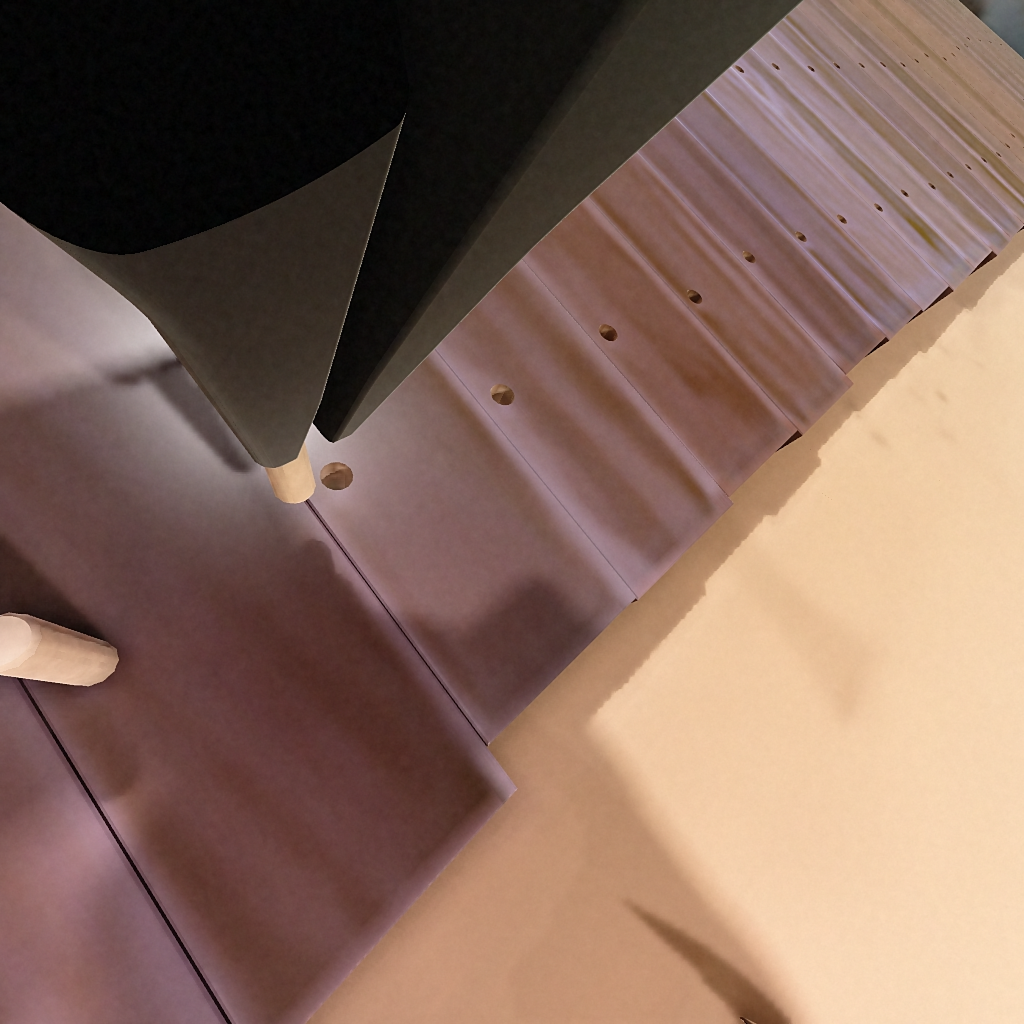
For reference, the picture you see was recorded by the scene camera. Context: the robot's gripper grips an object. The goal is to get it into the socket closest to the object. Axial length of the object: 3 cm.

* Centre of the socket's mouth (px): (336, 476)
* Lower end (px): (295, 490)
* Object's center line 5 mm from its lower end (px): (288, 467)
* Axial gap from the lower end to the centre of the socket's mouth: 9.6 mm
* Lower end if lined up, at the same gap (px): (336, 448)

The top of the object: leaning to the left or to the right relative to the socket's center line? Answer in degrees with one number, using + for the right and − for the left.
-5.7

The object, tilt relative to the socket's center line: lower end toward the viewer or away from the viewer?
Toward

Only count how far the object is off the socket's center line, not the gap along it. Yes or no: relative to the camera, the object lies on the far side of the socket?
No
